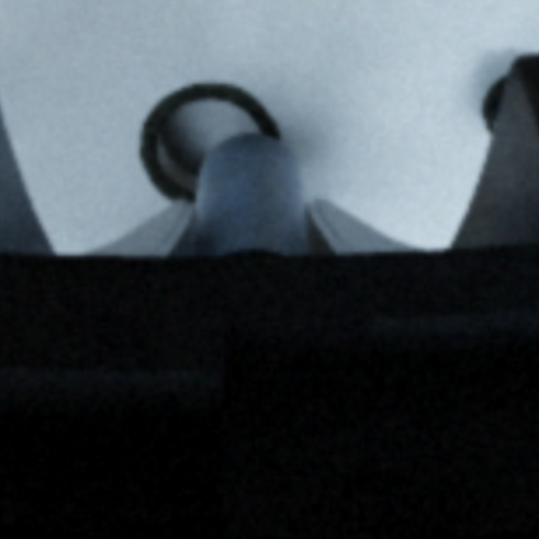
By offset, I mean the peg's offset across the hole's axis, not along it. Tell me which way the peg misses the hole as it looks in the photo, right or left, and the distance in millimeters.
Right, 6.5 millimeters
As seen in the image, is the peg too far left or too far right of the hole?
Too far right
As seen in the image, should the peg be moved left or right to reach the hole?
Left
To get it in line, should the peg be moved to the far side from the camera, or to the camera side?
To the camera side, 3.4 mm.
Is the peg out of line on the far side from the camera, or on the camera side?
On the far side from the camera, 3.4 mm.
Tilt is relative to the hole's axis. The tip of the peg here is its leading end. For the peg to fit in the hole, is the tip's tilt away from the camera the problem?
Yes
